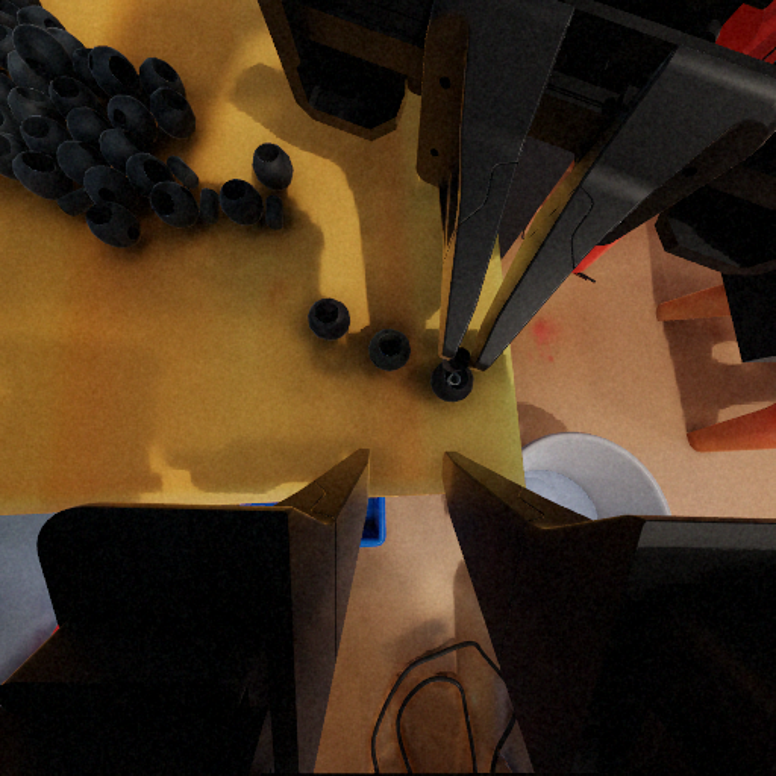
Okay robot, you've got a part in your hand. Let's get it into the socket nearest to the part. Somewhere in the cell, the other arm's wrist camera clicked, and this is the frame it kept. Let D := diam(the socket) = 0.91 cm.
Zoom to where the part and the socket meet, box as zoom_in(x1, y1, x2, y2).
zoom_in(360, 280, 520, 440)
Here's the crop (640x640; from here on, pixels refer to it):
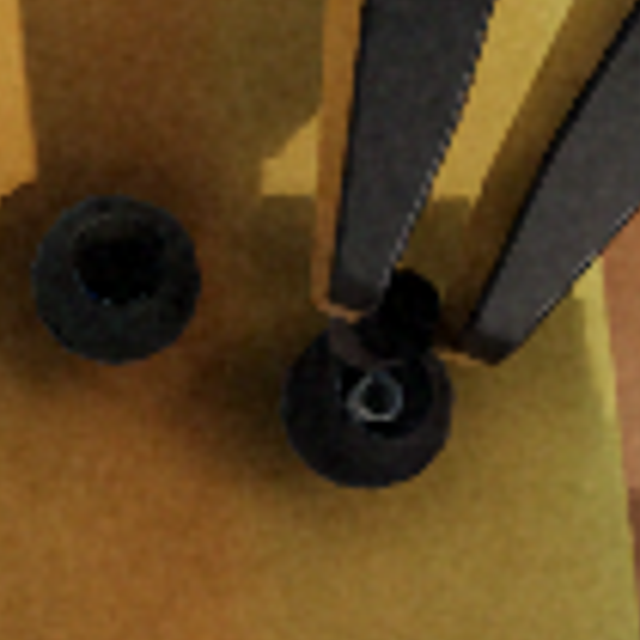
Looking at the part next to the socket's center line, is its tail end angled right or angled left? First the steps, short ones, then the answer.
Leading end at [368, 328]
10 mm back along its center line: [391, 318]
If it were straight, that would be at [400, 298]
The difference has a component of 9.0 px left
At about 11.88 px/mm, that's 9.0 / 11.88 = 0.8 mm
Its tail end leans asin(0.8 / 10) = 5° that way, so its leading end points right
So: Left
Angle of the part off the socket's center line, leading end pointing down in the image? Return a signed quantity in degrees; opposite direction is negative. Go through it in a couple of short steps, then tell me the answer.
Leading end at [368, 328]
10 mm back along its center line: [391, 318]
If it were straight, that would be at [400, 298]
The difference has a component of 19.5 px down in the image
At about 11.68 px/mm, that's 19.5 / 11.68 = 1.7 mm
Its tail end leans asin(1.7 / 10) = 10° that way, so its leading end points up in the image
So: -10
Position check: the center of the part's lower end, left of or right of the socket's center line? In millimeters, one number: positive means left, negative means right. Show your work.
Leading end at [368, 328], socket at [384, 390]
Gap along the axis ≈ 9.5 mm
Pushed straight in, it lands at [343, 352]
Its miss has a component of 40.5 px left
Scale that way ≈ 9.98 px/mm
Offset = 40.5 / 9.98 = 4.1 mm
So: 4.1
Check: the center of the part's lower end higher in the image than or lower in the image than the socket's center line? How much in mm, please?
Higher, 3.8 mm
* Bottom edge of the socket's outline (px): [386, 436]
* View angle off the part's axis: 12°
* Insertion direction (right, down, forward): [-0.05, 0.17, 0.98]
